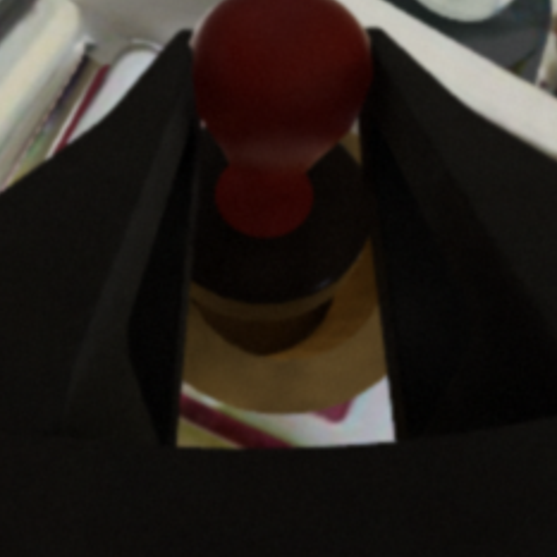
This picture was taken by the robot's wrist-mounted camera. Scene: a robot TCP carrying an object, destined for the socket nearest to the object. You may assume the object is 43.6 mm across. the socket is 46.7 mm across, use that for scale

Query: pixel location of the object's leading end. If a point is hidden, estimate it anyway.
(259, 227)

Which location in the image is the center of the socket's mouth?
(288, 260)

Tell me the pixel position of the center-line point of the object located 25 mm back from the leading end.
(266, 176)

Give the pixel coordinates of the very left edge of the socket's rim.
(182, 256)

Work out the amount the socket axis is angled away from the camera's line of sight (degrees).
16

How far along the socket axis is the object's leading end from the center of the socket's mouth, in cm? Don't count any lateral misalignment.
0.89 cm

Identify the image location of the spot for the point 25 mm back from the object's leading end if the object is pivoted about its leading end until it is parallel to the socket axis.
(289, 207)

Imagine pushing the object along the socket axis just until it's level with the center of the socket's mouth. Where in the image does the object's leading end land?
(251, 233)

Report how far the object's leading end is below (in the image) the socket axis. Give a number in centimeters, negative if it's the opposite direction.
-0.62

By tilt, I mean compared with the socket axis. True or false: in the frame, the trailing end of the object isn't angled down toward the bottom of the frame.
True

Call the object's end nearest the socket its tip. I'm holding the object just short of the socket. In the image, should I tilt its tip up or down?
Up

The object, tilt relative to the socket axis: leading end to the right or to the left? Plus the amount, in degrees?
9° right

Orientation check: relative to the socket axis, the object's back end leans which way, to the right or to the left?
left

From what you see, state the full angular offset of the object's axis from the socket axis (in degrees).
17
